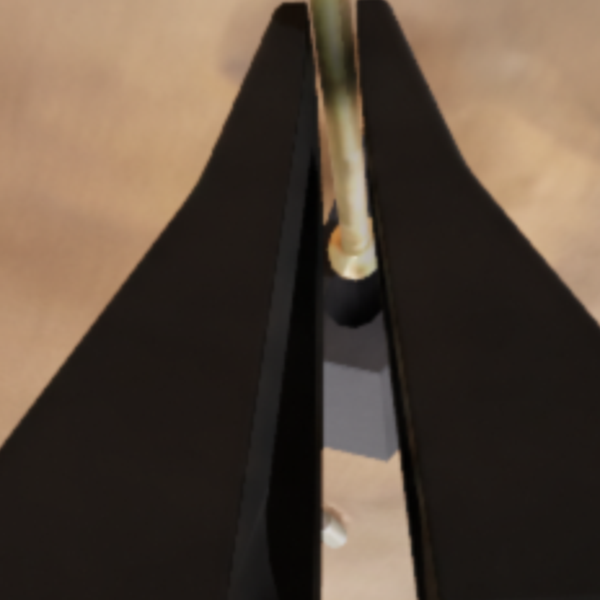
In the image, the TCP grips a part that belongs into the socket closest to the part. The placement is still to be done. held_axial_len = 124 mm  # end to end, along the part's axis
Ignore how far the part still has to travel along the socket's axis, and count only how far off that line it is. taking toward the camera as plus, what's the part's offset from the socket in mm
-4 mm

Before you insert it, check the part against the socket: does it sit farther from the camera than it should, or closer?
Farther

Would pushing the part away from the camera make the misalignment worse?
Yes

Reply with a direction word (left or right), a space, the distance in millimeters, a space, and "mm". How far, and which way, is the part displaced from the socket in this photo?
right 1 mm

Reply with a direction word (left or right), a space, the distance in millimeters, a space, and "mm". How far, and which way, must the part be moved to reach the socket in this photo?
left 1 mm

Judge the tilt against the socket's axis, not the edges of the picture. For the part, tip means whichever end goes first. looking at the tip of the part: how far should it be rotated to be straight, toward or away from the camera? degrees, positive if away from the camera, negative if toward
-13°

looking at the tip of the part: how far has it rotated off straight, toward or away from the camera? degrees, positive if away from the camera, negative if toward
+13°

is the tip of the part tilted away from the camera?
yes
